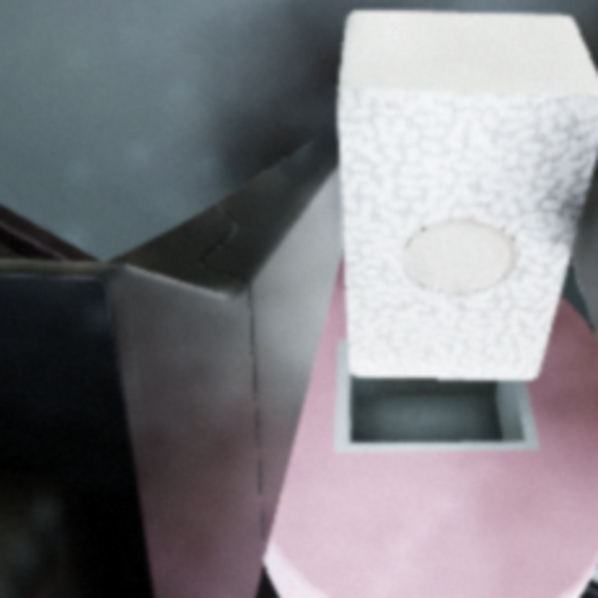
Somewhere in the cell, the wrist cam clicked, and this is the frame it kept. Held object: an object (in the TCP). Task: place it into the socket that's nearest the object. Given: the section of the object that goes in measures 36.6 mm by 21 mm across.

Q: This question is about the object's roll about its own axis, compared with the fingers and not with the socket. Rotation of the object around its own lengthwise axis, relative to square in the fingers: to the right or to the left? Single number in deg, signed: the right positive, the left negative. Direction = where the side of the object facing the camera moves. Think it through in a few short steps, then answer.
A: Across its leading end, its midline runs from (352,328) to (527,332)
Square in the fingers, that would run from (352,327) to (527,333)
So it's rolled about 1° to the right
Answer: 1
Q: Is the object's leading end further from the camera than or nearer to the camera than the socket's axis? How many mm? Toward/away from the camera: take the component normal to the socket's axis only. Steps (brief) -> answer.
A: Leading end at (439,330), socket at (432,390)
Gap along the axis ≈ 19.6 mm
Pushed straight in, it lands at (434,380)
Its miss has a component of 10.1 px further from the camera
Scale that way ≈ 4.37 px/mm
Offset = 10.1 / 4.37 = 2.3 mm
Answer: further, 2.3 mm
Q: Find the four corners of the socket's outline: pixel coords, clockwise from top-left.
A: (349,345), (507,344), (525,441), (346,443)
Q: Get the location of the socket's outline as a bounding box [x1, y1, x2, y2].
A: [346, 344, 525, 443]
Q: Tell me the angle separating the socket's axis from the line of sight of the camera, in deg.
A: 28°
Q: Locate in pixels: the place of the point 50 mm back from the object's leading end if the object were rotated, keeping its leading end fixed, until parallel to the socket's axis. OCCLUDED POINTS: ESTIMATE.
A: (460,151)
